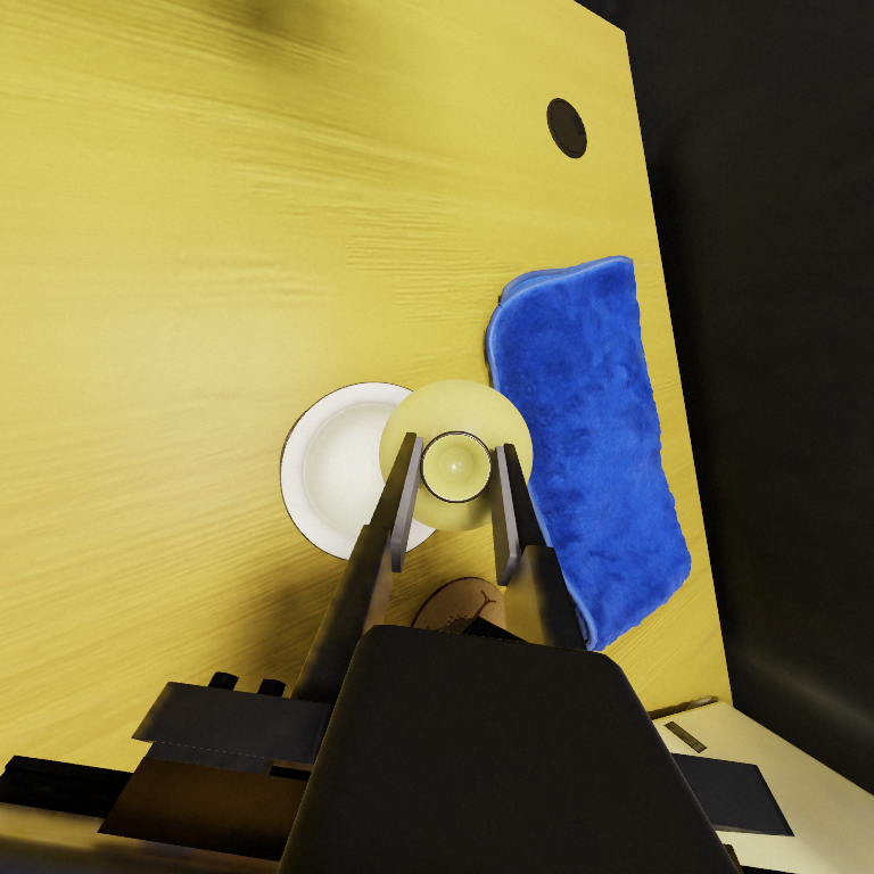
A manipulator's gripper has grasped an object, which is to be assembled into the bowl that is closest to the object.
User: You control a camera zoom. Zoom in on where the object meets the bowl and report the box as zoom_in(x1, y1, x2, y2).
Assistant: zoom_in(100, 320, 610, 830)
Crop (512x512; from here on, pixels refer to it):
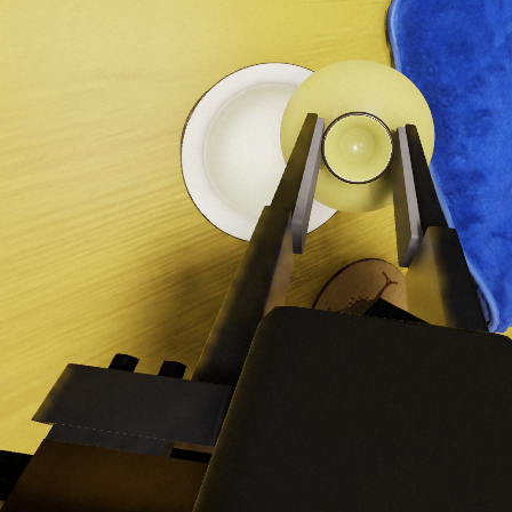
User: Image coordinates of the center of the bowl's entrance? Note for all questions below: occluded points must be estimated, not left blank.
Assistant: (283, 151)
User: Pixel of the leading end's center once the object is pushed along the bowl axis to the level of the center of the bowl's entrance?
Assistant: (340, 136)
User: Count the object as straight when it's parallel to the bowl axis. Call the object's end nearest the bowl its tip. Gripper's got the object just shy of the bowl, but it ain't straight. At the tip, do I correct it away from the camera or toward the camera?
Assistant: Toward
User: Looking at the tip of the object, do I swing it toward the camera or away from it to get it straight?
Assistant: Toward
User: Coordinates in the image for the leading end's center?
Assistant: (356, 137)
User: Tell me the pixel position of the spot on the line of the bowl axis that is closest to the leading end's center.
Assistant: (293, 155)
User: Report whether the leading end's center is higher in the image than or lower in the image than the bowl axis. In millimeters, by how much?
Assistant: Higher, 12.8 mm
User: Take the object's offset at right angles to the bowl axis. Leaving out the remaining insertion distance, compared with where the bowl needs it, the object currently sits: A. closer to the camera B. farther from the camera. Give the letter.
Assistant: B
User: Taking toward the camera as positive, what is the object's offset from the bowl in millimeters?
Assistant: -30.0 mm
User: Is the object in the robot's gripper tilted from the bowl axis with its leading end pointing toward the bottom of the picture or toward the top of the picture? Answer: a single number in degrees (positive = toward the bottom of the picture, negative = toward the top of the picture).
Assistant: -10
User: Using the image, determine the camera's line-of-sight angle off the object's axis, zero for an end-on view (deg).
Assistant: 8°
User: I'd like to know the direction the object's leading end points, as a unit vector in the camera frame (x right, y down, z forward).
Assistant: [0.05, -0.07, 1.00]
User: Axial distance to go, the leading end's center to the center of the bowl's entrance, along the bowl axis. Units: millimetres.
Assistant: Can't tell exactly from nearly end-on: about 6 to 22 mm. A side view would settle it.
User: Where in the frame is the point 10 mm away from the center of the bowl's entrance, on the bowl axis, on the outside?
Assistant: (288, 153)
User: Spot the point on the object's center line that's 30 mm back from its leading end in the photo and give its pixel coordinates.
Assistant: (357, 147)
